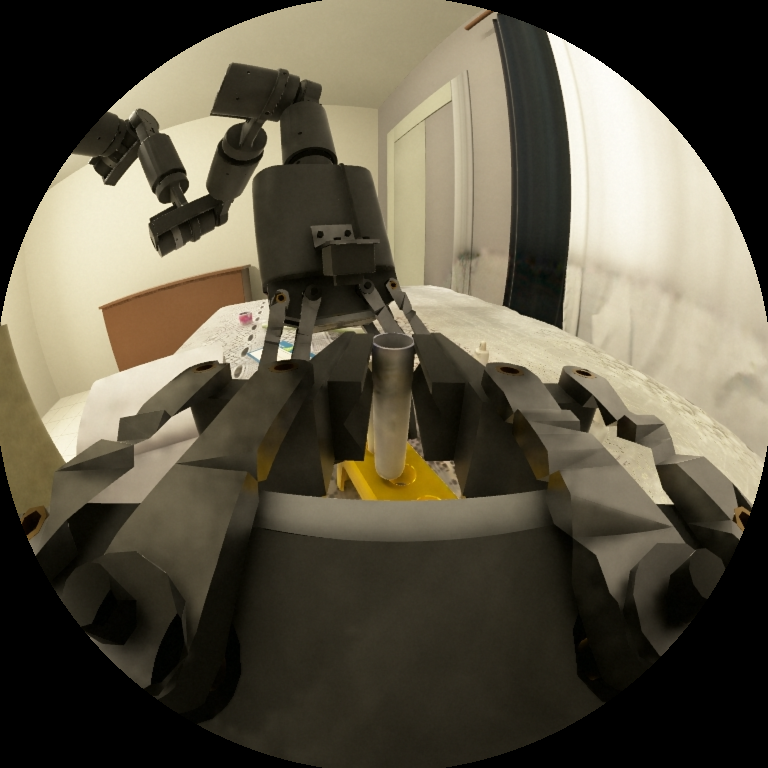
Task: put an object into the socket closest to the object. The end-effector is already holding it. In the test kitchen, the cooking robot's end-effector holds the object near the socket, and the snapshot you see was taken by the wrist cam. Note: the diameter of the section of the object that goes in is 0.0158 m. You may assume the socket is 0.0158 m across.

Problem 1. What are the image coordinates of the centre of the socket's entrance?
(401, 473)

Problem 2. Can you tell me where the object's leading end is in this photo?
(389, 471)

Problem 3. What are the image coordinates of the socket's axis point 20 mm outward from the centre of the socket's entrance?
(403, 447)

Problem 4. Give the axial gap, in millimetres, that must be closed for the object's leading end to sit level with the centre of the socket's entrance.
1.3 mm

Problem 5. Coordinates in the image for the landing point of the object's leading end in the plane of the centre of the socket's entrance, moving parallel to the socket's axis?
(389, 473)

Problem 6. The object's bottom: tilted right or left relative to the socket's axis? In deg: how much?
1° left

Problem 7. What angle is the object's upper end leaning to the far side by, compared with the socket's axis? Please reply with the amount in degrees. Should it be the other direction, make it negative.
-3

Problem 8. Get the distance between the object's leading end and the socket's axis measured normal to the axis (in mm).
6.6
